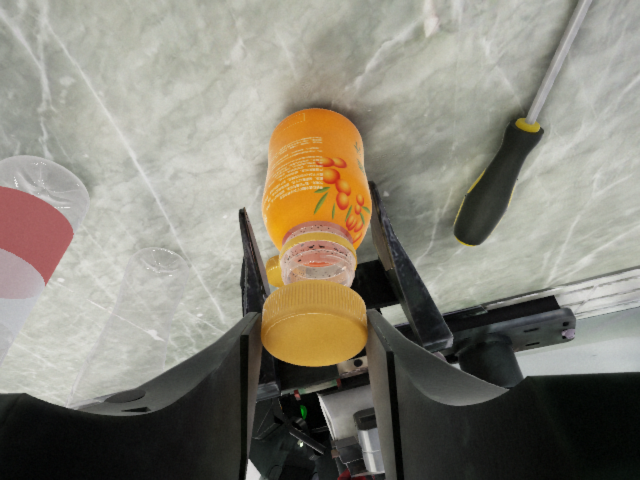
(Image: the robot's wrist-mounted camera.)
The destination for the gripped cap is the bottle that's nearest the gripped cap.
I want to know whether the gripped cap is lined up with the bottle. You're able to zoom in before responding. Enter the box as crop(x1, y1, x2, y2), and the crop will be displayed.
crop(180, 90, 470, 380)
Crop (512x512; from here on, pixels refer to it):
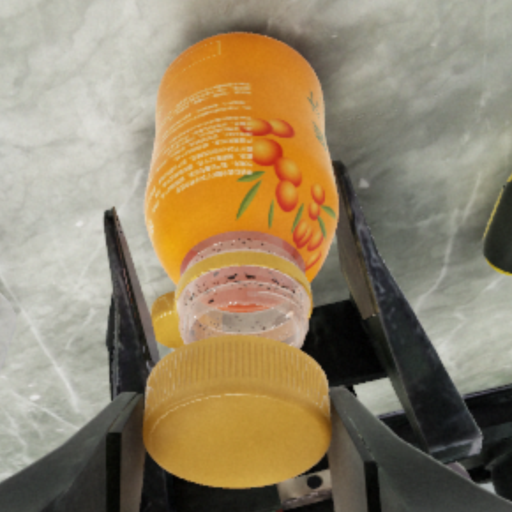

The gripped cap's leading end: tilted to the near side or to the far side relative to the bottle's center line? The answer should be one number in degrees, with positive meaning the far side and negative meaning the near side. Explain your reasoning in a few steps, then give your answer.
If it were straight, the gripped cap would be seen about 60° from end-on
It's seen about 55° from end-on
Its tail end leans 60 - 55 = 5° to the near side, so its leading end points to the far side
Final answer: 5

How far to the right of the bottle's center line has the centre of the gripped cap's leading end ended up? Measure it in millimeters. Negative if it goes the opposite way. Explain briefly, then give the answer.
Leading end at [237, 393], bottle at [244, 338]
Gap along the axis ≈ 30.7 mm
Pushed straight on, it lands at [236, 287]
Its miss has a component of 7.0 px left
Scale that way ≈ 3.73 px/mm
Offset = 7.0 / 3.73 = 1.9 mm
Final answer: -1.9

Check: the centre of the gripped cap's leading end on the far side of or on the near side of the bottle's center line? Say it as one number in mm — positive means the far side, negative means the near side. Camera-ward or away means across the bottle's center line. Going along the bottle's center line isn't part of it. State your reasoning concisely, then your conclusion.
Leading end at [237, 393], bottle at [244, 338]
Gap along the axis ≈ 30.7 mm
Pushed straight on, it lands at [236, 287]
Its miss has a component of 51.6 px to the near side
Scale that way ≈ 2.26 px/mm
Offset = 51.6 / 2.26 = 22.8 mm
Final answer: -22.8

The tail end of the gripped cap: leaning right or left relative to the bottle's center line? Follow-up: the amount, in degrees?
0°

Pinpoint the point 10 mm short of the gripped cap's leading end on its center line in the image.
[237, 432]

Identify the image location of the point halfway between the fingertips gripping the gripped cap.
[237, 387]

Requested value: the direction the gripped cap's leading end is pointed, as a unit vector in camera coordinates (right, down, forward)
[-0.01, -0.69, 0.72]

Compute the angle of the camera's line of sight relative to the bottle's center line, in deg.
55°

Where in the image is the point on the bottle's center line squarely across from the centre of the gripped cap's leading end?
[246, 440]

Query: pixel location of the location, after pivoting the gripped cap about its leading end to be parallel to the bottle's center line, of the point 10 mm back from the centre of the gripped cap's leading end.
[237, 434]
